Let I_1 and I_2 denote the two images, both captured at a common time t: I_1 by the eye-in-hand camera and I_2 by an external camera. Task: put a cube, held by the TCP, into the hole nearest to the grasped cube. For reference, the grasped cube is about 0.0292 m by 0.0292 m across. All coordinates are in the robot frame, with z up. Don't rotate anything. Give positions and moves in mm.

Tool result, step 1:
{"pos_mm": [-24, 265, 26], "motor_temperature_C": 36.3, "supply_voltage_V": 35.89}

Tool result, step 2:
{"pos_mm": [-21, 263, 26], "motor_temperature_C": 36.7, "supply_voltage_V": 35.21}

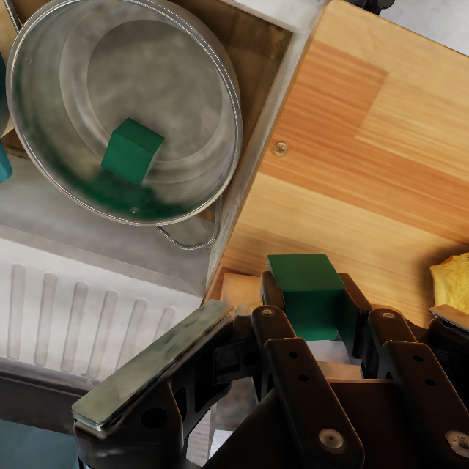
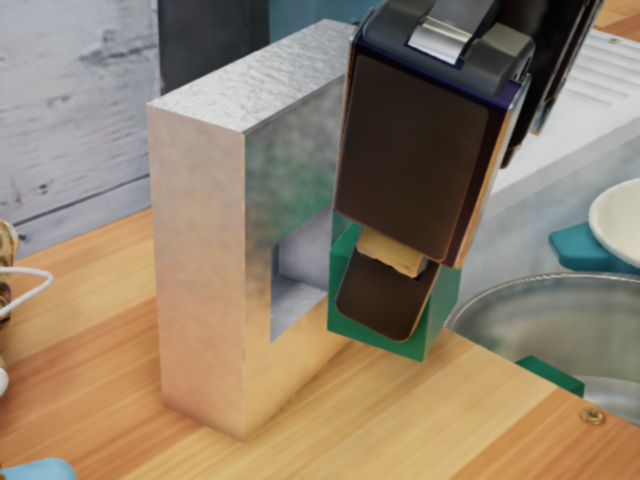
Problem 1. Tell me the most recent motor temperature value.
36.7 C

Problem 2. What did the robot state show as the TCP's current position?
[-21, 263, 26]

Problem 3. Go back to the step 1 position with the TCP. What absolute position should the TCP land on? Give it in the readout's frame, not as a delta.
[-24, 265, 26]
